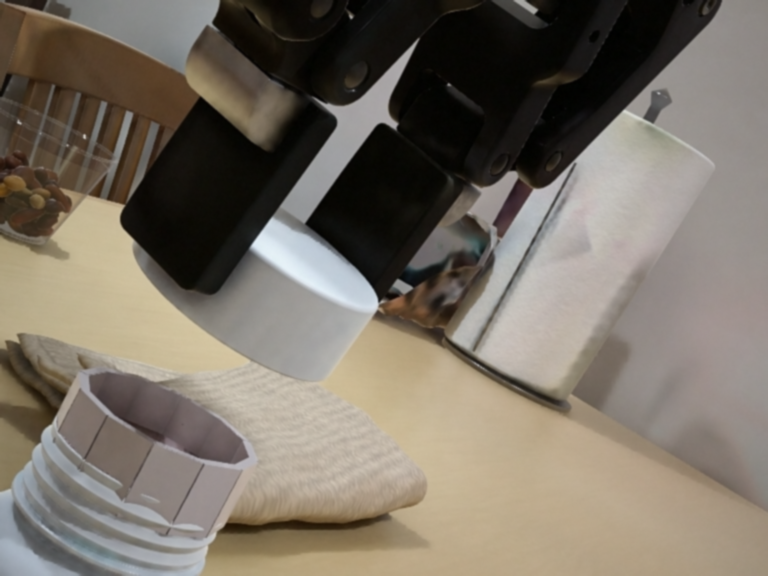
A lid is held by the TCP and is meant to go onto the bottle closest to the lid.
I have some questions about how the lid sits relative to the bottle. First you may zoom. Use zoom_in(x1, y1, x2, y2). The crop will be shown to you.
zoom_in(80, 150, 480, 550)
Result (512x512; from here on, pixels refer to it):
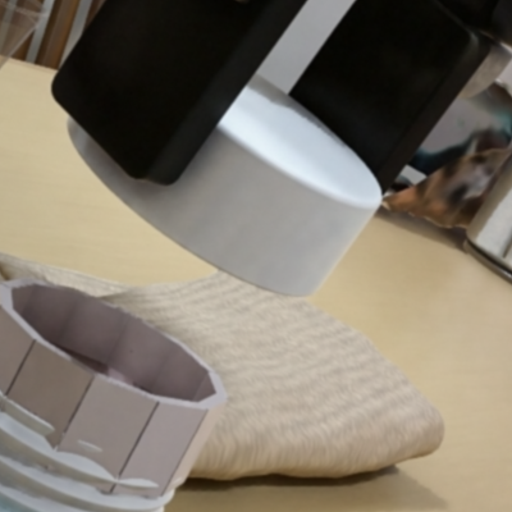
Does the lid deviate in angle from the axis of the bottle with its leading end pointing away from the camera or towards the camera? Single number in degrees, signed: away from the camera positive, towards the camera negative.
6
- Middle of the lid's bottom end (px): [195, 201]
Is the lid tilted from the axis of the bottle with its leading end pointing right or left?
Left
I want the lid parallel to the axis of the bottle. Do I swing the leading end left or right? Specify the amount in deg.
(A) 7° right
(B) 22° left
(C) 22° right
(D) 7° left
A
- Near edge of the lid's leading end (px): [172, 242]
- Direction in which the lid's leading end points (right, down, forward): [-0.58, 0.79, 0.20]
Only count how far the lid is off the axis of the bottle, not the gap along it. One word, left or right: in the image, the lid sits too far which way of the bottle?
right
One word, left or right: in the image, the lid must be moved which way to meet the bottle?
left
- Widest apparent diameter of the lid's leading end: 303 px
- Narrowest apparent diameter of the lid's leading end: 85 px
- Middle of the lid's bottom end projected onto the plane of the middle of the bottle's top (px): [118, 349]
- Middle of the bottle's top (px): [114, 340]
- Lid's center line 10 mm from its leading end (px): [234, 147]
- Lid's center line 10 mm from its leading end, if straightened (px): [227, 141]
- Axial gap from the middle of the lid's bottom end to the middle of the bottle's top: 25.2 mm
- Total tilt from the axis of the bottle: 9°
